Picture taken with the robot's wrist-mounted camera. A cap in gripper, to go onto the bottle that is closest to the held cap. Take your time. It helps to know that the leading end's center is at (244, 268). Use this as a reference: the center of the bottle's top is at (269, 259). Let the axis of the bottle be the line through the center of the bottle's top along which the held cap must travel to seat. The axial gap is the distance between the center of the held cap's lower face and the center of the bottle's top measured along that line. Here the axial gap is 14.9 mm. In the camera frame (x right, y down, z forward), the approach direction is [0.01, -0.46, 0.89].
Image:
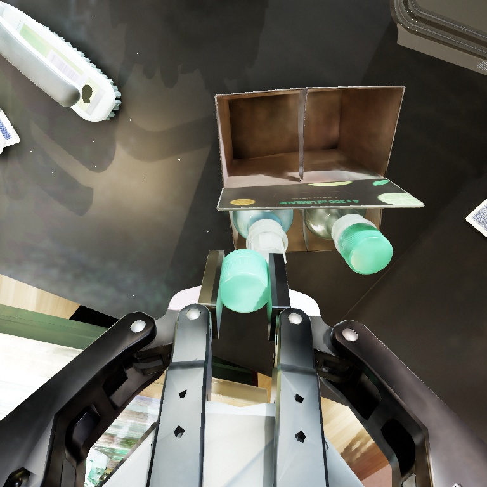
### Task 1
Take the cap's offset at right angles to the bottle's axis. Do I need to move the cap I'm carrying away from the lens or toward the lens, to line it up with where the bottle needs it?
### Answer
I need to move it away from the lens.
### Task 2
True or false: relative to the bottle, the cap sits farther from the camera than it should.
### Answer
False
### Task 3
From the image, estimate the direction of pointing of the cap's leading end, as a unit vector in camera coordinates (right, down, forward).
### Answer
[0.01, -0.52, 0.86]
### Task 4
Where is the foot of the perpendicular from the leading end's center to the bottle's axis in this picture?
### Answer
(271, 273)
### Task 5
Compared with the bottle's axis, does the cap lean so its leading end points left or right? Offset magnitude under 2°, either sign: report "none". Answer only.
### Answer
none
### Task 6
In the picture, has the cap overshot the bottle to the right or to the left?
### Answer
It has overshot to the left.
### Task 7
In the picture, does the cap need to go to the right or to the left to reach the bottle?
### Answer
It needs to go to the right.
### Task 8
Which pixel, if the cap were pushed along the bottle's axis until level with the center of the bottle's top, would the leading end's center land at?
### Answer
(244, 254)
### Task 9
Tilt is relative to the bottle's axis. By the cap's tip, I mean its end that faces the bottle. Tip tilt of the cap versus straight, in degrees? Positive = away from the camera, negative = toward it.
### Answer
-3.7°
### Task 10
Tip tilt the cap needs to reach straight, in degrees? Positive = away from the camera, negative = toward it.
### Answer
+3.7°
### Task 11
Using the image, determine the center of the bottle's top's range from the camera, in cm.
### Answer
15.7 cm
